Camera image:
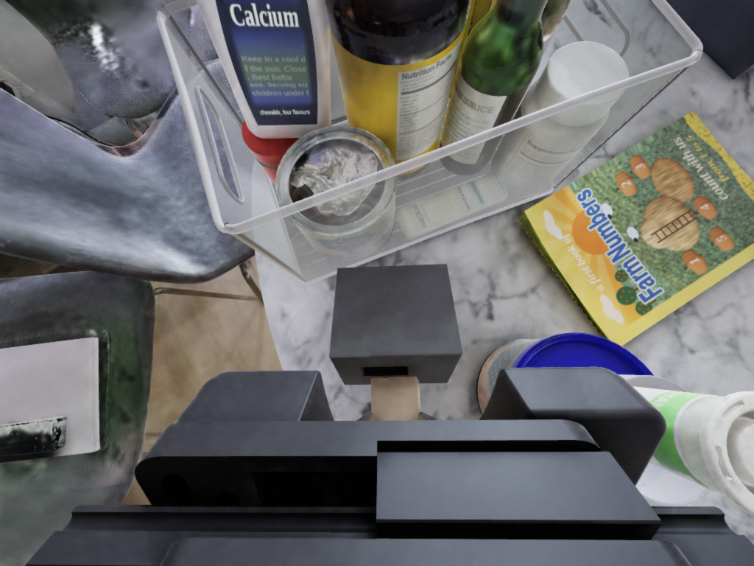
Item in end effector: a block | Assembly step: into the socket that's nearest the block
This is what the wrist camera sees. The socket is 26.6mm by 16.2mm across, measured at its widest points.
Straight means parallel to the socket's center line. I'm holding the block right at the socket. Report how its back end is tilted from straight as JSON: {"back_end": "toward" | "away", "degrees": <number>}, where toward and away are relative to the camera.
{"back_end": "away", "degrees": 8}
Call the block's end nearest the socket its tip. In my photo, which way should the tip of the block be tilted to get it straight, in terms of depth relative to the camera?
Away from the camera
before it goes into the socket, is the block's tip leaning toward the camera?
yes
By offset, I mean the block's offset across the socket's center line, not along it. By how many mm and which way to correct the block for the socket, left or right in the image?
5.8 mm left
